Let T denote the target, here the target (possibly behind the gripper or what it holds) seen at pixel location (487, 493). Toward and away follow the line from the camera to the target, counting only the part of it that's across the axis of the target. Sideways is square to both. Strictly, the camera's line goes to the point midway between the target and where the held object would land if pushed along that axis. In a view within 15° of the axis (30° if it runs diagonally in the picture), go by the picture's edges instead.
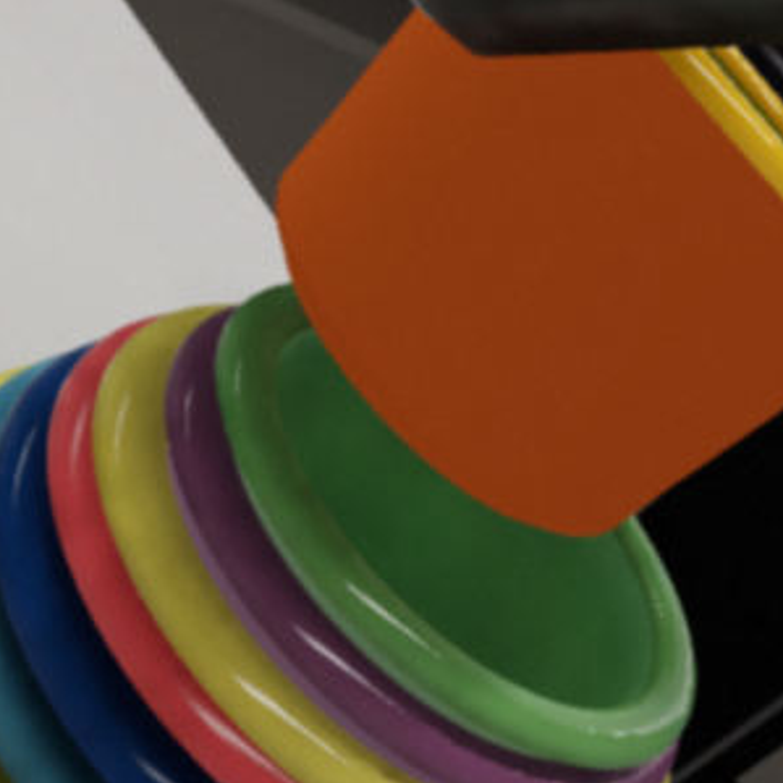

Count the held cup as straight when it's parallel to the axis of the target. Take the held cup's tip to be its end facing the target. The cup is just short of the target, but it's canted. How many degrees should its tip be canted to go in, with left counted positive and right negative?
-4°
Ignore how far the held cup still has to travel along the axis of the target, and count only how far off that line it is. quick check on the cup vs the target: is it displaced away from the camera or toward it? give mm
away from the camera, 1.1 mm
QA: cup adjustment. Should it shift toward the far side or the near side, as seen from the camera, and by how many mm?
Near side, 1.1 mm
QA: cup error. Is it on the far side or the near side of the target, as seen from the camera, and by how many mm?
Far side, 1.1 mm
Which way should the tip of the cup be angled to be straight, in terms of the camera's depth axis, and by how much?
Away from the camera, 2°
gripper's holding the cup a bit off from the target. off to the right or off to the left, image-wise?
to the left
